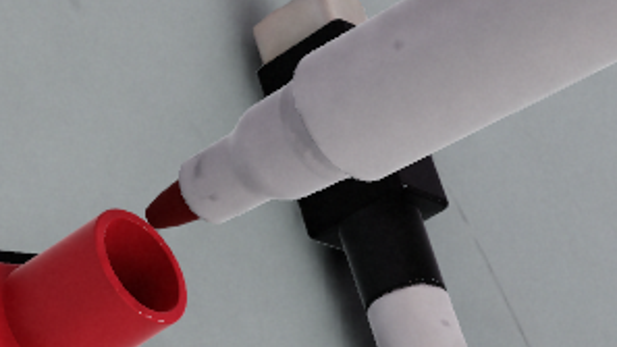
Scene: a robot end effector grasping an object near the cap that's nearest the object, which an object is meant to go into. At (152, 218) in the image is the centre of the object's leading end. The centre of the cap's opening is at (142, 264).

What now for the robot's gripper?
Tilt the object's rear end 4 degrees toward the top of the picture and 8 degrees further from the camera, pivoting on its leading end. Move the object 2.2 mm toward the bottom of the picture. Then slide it straight in.
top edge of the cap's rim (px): (112, 220)
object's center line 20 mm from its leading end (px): (364, 104)
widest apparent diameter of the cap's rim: 106 px
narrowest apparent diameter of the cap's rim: 54 px
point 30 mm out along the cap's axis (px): (475, 46)
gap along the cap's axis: 3.1 mm
